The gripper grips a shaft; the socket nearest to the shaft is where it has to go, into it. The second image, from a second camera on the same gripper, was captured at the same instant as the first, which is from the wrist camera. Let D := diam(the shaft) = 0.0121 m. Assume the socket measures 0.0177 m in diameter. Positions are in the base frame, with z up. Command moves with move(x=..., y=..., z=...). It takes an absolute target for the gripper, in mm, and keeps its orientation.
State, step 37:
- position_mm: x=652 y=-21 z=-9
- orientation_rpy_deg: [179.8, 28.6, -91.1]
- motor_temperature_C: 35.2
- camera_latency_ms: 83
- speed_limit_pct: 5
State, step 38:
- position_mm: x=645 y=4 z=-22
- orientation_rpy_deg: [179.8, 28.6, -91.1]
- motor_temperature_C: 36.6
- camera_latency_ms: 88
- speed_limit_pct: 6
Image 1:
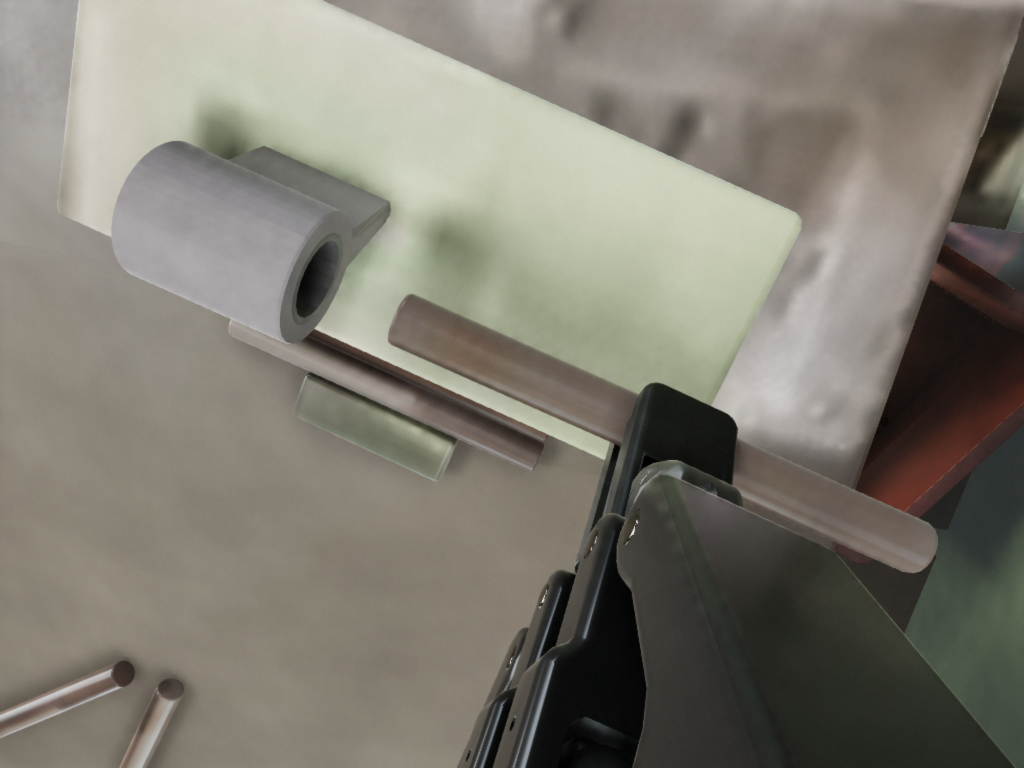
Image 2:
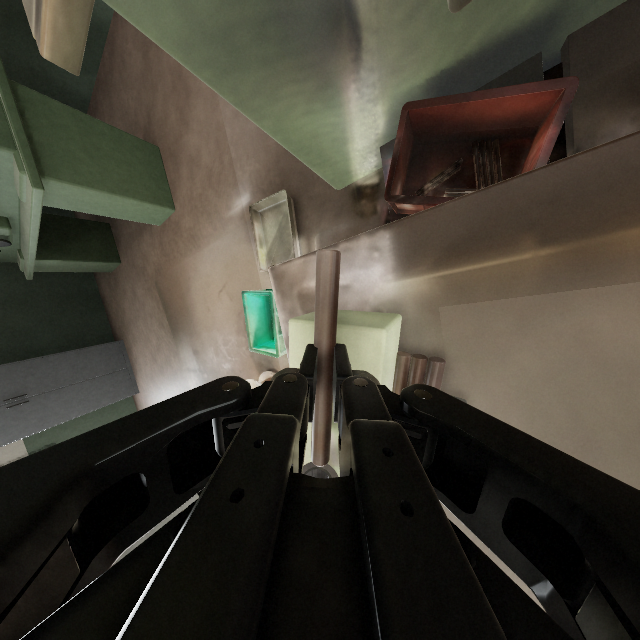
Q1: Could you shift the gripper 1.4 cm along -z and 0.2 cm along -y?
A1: move(x=645, y=2, z=-36)

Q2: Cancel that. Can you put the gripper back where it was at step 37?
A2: move(x=652, y=-21, z=-9)
